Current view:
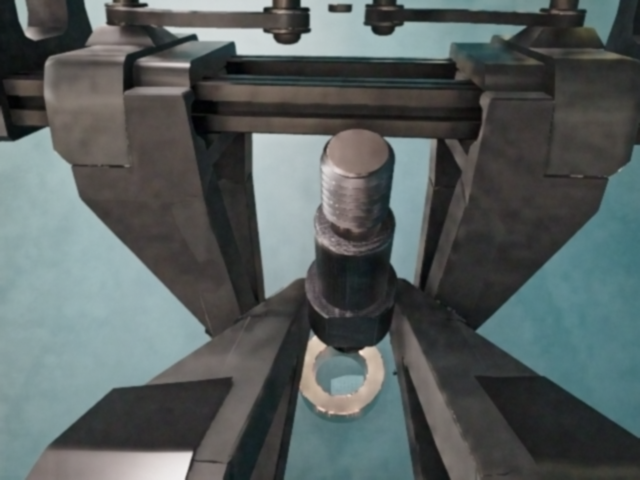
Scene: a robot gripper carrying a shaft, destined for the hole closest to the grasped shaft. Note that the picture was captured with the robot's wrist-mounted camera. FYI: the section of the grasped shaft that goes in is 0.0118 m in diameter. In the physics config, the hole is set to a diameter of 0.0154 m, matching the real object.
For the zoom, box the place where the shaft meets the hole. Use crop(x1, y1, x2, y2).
crop(230, 250, 450, 470)
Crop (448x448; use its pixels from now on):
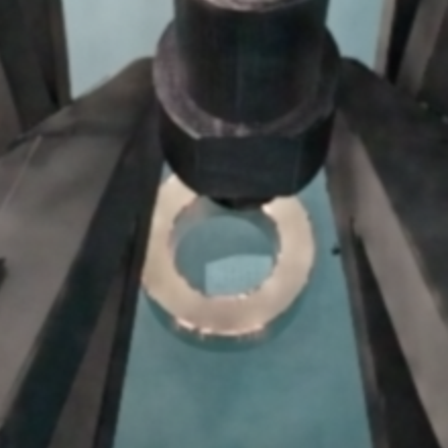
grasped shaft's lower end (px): [240, 170]
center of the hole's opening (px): [224, 243]
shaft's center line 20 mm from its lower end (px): [244, 93]
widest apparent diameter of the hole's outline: 110 px
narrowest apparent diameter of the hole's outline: 106 px
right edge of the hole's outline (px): [280, 243]
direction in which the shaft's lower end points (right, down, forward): [0.02, 0.57, 0.82]
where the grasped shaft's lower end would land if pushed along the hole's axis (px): [239, 227]

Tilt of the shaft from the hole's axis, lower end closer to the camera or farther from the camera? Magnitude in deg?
2° closer

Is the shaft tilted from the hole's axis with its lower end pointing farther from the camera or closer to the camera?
closer

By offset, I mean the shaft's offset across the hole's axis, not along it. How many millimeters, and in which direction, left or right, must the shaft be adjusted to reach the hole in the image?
2 mm, left

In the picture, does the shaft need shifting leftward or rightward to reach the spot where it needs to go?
It needs shifting leftward.

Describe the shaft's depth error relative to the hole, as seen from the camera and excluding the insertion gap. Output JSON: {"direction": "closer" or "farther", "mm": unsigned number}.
{"direction": "farther", "mm": 2}

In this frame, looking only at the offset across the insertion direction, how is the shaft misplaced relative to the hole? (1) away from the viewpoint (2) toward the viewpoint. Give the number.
1
